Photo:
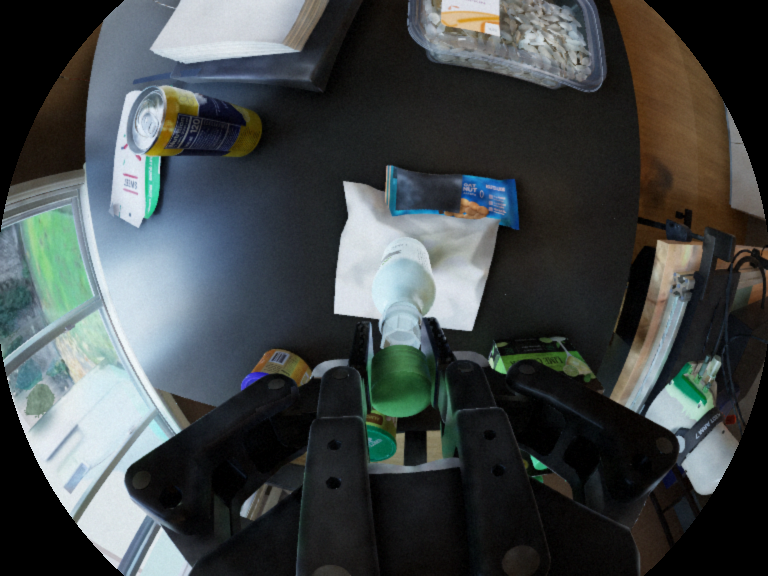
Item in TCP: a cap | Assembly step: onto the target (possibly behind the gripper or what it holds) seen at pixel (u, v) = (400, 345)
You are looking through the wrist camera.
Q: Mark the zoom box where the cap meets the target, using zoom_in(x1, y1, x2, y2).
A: zoom_in(330, 290, 460, 420)
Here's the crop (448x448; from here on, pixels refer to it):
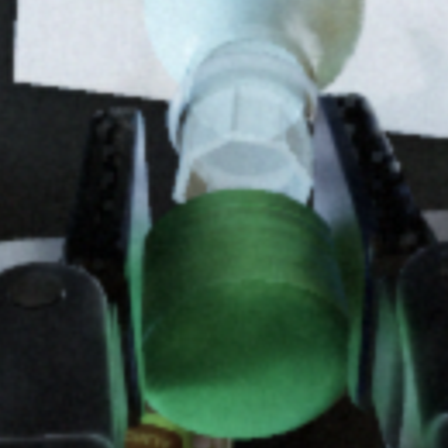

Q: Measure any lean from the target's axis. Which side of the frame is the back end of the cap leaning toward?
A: Right

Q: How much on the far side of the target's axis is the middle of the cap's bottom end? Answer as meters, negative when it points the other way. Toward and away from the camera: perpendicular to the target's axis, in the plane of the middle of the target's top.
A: -0.004

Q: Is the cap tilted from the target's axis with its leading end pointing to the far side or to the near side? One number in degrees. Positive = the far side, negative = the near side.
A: 1

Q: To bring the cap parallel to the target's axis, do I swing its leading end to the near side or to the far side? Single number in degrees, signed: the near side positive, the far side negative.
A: 1

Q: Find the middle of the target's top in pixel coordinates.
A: (242, 190)

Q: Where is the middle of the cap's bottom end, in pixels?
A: (238, 272)

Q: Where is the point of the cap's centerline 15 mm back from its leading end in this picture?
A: (245, 355)

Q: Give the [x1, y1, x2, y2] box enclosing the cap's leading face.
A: [134, 186, 341, 347]

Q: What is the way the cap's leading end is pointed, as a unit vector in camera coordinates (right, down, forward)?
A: [0.00, -0.36, 0.93]

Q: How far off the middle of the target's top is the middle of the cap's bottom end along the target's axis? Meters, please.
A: 0.024 m

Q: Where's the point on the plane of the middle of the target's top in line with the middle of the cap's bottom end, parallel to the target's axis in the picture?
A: (246, 168)
